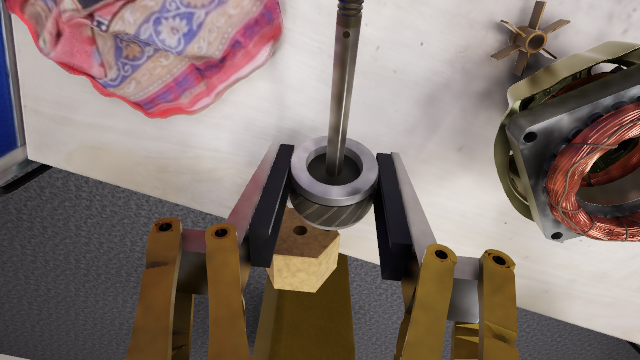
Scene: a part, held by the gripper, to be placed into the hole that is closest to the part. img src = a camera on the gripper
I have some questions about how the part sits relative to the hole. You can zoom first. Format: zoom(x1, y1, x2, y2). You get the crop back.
zoom(260, 160, 370, 270)
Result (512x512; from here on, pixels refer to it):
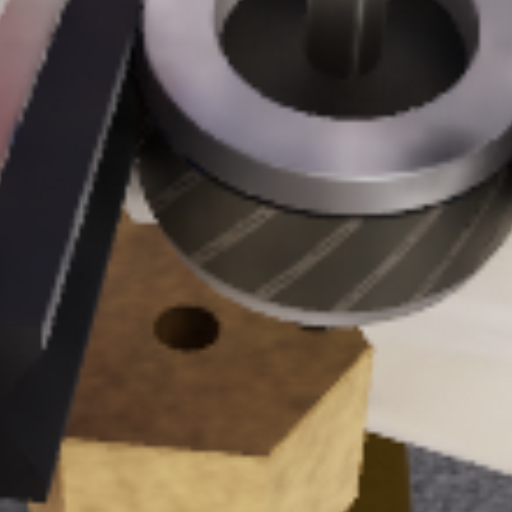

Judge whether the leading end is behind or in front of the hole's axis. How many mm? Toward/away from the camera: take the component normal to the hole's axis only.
behind, 1 mm

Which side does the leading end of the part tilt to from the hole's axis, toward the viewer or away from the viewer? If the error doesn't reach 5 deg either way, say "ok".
away

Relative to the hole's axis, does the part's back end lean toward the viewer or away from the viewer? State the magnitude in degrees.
toward, 15 deg
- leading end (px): (316, 308)
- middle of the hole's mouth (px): (187, 327)
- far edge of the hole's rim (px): (189, 305)
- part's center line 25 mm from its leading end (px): (328, 191)
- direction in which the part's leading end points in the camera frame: [-0.04, 0.66, 0.75]
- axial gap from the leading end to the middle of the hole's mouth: 4 mm
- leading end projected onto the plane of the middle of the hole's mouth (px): (314, 330)
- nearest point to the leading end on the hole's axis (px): (187, 306)
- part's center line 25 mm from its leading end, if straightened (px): (331, 155)
